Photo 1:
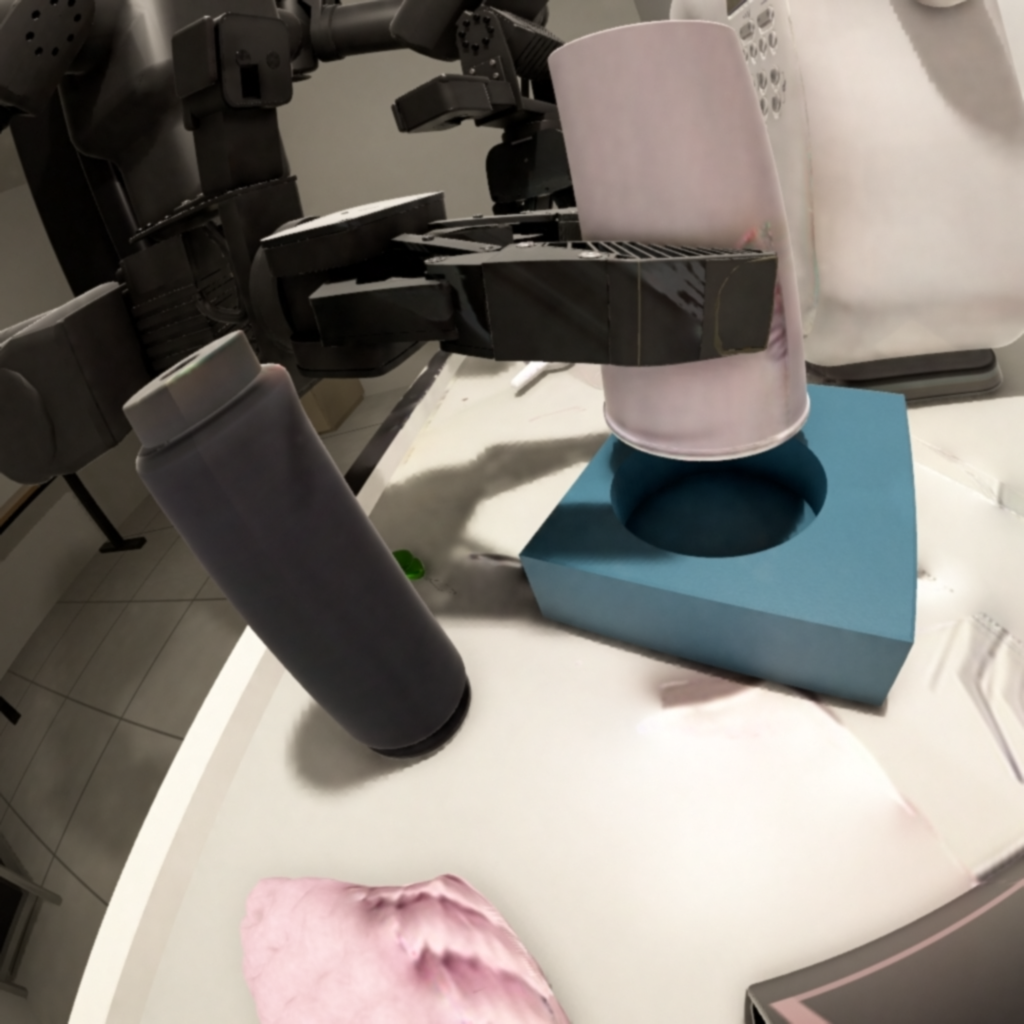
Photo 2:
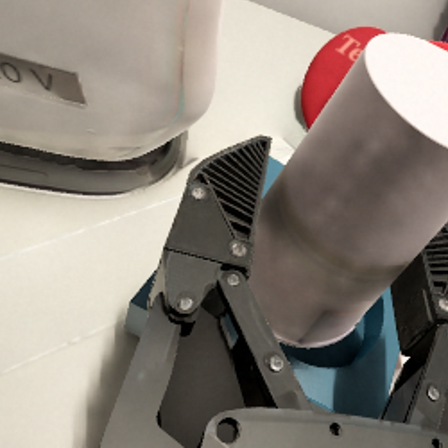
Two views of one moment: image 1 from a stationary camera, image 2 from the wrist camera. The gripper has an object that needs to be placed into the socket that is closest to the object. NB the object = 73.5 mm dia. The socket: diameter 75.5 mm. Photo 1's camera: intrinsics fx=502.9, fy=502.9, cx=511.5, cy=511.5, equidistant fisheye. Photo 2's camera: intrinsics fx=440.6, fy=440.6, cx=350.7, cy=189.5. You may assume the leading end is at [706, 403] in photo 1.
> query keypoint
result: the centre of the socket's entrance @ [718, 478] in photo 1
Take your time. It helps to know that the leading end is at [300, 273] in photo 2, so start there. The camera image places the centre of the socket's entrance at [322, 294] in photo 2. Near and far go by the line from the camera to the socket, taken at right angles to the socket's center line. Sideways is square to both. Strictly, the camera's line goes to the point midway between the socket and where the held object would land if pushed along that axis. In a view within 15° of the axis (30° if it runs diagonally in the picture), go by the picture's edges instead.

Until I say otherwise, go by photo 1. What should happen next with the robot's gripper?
Shift the object 1.9 mm right and 19.8 mm to the near side. Then guide it straight in.
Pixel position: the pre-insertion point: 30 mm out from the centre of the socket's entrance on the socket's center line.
[712, 400]
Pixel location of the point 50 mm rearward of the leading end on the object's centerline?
[691, 263]
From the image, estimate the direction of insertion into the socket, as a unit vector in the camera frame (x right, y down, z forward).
[0.29, 0.76, 0.58]
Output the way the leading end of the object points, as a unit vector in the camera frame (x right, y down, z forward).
[0.26, 0.76, 0.59]
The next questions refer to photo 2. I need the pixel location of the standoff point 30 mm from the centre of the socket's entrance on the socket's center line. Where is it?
[346, 269]
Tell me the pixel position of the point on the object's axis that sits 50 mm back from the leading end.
[343, 216]
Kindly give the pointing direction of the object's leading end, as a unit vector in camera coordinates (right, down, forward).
[-0.44, 0.60, 0.67]
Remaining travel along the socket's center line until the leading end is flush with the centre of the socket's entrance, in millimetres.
18.5 mm
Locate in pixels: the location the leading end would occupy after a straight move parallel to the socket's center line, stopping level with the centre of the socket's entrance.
[287, 289]
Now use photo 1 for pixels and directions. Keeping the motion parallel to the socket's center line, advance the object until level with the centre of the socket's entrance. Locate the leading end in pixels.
[710, 446]
